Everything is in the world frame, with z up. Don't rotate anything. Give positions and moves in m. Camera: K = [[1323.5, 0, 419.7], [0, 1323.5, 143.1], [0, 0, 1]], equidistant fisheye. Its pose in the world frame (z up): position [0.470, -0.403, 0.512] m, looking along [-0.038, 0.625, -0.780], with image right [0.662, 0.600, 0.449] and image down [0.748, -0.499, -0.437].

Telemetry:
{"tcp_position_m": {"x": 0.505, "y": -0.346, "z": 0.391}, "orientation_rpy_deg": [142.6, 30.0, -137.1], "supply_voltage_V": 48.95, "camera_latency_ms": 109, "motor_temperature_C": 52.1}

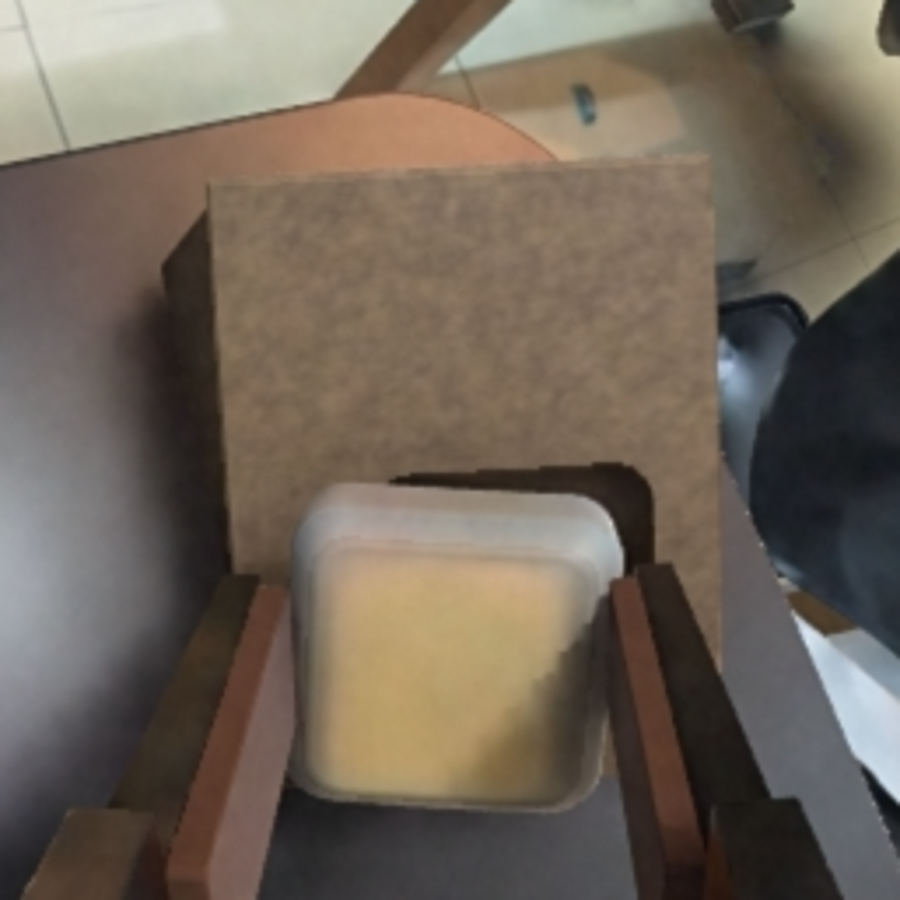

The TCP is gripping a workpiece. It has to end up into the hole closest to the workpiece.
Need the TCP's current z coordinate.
0.391
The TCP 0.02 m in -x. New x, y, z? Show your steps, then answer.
Now at {"x": 0.505, "y": -0.346, "z": 0.391}
Move by {"x": -0.020, "y": 0.000, "z": 0.000}
x: 0.505 - 0.020 = 0.485
y: -0.346 + 0.000 = -0.346
z: 0.391 + 0.000 = 0.391
Answer: {"x": 0.485, "y": -0.346, "z": 0.391}
